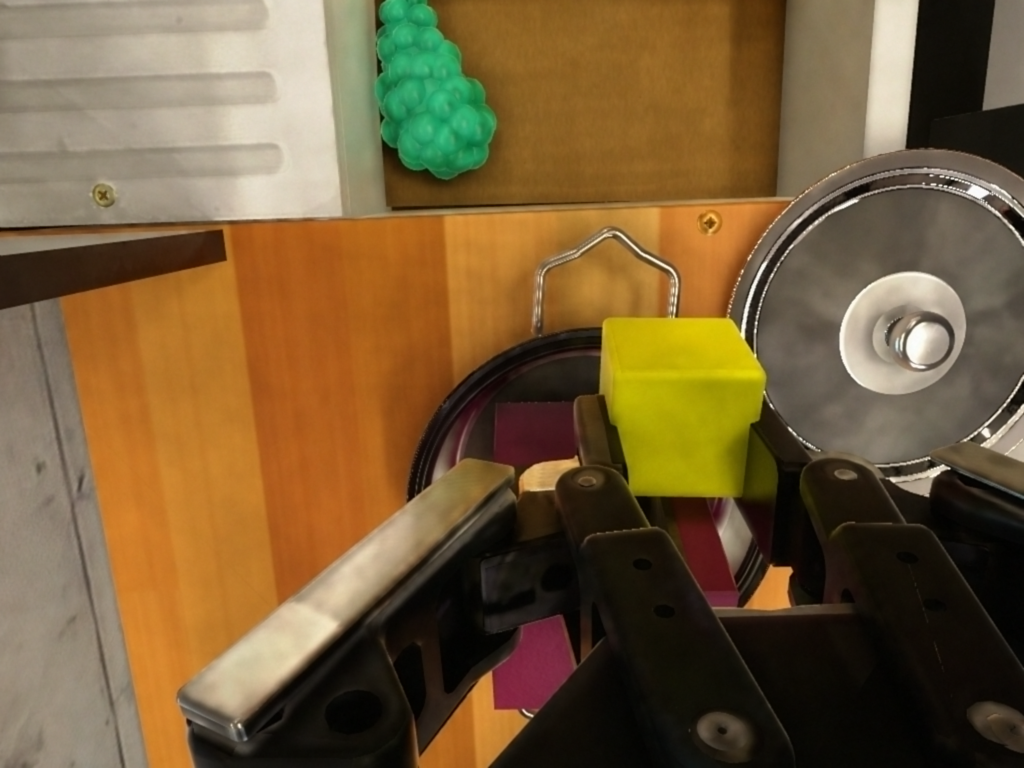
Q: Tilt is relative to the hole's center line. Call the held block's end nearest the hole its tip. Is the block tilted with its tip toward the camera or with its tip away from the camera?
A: It's tilted 5.0° with its tip toward the camera.

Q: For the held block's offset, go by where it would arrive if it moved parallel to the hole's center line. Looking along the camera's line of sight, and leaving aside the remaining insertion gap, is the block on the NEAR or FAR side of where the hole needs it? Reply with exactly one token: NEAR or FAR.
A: FAR

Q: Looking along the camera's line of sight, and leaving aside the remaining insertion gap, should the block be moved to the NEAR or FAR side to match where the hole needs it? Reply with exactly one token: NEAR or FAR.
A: NEAR

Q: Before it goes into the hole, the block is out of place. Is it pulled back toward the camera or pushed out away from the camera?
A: Pushed out

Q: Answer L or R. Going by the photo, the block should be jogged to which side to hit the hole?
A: L

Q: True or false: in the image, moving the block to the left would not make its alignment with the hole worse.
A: True

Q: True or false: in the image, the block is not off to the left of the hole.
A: True
